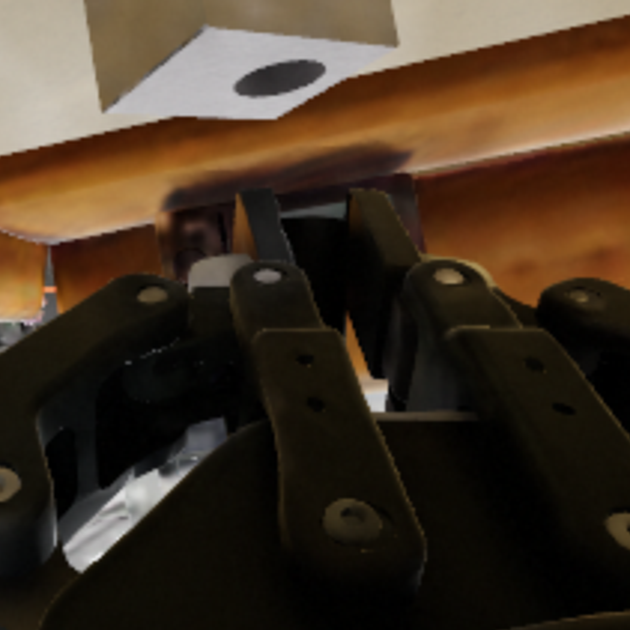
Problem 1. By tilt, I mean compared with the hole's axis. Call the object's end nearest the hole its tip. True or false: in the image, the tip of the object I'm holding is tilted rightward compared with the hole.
True
